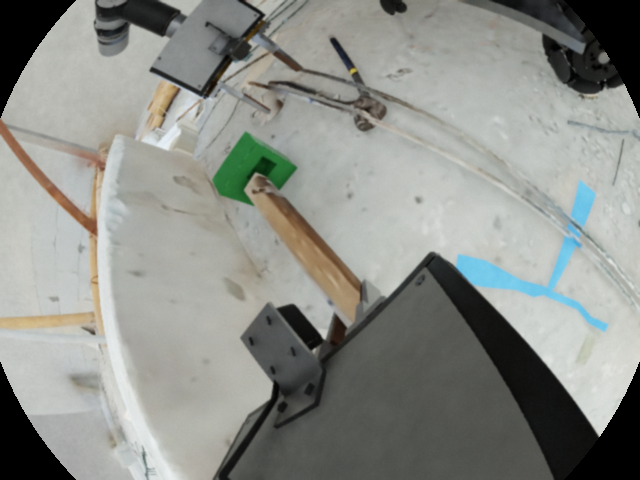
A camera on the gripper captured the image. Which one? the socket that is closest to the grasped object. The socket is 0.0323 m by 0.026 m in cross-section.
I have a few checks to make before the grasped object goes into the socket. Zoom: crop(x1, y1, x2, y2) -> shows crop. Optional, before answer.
crop(190, 110, 310, 230)
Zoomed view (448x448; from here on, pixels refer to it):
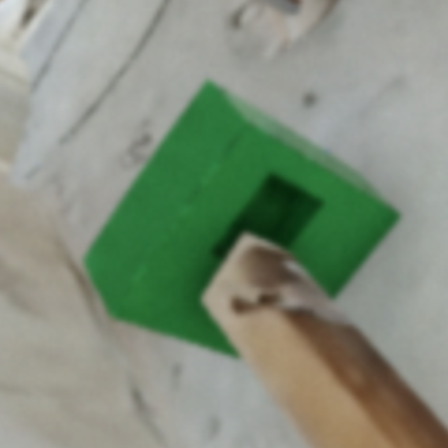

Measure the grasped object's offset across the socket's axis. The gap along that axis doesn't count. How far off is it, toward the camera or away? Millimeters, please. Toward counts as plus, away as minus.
-7.3 mm

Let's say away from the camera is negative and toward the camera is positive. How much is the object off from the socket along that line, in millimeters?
-7.3 mm

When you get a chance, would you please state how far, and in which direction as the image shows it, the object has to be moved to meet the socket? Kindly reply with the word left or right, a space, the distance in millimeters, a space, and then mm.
right 15.2 mm

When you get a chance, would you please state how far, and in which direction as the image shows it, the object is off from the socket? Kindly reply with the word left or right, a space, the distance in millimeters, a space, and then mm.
left 15.2 mm

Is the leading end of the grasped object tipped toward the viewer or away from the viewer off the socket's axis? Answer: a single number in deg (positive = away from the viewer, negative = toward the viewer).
3

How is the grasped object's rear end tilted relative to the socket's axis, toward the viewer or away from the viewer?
toward
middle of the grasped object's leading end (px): [244, 274]
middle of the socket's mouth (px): [268, 227]
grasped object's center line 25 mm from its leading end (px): [276, 317]
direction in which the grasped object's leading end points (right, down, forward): [-0.56, -0.67, 0.49]
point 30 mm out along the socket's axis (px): [310, 278]
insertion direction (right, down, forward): [-0.57, -0.69, 0.44]
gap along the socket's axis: 3.2 mm
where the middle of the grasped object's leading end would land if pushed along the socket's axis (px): [240, 269]
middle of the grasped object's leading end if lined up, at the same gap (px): [272, 232]
